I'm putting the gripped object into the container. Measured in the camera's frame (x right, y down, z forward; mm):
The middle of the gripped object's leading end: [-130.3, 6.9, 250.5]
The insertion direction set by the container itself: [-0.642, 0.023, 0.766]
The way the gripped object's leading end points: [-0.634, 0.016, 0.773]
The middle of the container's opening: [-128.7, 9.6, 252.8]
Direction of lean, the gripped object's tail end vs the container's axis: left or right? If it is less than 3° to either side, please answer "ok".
ok

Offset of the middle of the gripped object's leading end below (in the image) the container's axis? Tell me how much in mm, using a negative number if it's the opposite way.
-2.6

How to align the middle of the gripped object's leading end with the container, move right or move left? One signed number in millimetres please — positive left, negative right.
-2.7

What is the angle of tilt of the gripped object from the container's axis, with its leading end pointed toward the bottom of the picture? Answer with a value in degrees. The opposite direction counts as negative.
0
